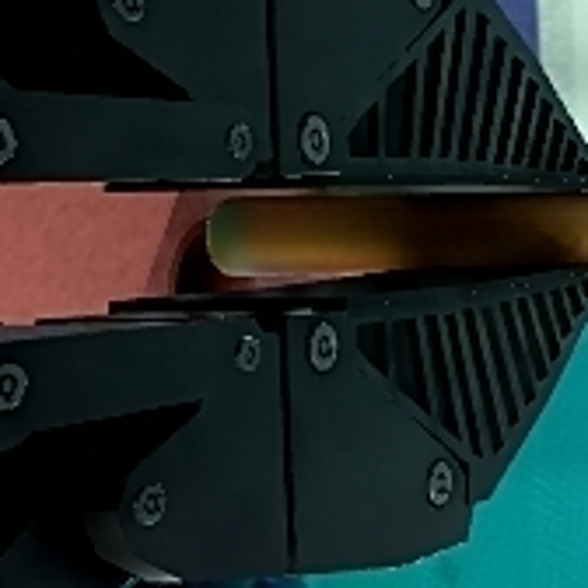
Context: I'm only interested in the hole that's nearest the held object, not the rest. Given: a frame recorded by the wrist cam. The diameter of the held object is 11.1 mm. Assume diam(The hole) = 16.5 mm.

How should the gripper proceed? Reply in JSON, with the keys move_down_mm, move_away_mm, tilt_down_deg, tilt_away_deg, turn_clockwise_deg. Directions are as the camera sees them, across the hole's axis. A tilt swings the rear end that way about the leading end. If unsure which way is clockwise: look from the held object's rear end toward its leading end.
{"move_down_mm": 7.0, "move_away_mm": 3.7, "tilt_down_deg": 4, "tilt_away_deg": -6, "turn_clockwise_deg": 0}
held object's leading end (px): (221, 236)
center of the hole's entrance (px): (213, 285)
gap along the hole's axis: 3 mm
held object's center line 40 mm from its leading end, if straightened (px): (499, 250)
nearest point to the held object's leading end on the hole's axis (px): (234, 286)
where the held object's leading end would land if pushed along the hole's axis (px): (200, 235)
